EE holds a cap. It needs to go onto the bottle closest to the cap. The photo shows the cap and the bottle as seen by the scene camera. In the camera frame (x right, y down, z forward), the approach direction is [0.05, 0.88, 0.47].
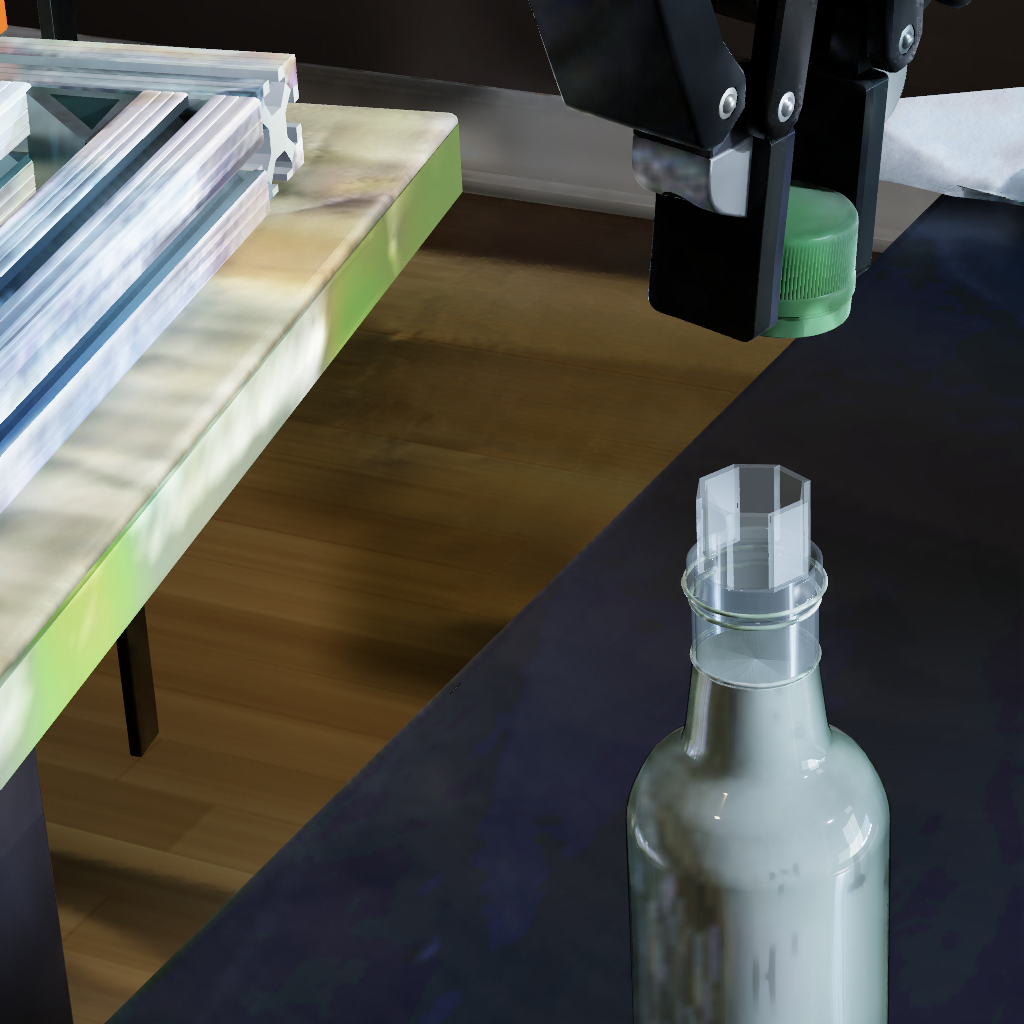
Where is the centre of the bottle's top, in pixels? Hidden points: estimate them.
[753, 490]
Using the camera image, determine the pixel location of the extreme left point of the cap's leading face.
[704, 301]
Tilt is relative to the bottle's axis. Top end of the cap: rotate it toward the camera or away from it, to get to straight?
Away
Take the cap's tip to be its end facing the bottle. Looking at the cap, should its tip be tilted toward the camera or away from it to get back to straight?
toward
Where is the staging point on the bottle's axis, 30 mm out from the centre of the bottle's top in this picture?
[751, 333]
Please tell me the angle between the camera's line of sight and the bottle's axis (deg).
62°
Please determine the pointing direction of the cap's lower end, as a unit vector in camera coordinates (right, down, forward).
[-0.02, 0.86, 0.51]
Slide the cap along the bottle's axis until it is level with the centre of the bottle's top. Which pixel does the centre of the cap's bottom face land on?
[778, 461]
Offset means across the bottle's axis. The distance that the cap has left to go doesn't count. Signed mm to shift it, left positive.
4 mm
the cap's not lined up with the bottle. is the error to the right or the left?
to the right
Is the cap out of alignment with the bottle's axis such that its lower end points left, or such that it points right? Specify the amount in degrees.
Left, 4°
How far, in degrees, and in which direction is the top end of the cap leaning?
4° to the right
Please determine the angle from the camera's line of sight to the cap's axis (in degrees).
63°
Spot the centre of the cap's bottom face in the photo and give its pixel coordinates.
[777, 305]
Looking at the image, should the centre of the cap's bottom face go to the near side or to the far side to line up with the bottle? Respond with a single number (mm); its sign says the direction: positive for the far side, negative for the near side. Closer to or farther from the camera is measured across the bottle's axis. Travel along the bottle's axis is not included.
-11
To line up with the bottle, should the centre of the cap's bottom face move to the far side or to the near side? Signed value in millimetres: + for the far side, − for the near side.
-11
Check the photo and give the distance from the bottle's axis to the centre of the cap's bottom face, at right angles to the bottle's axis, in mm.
12 mm
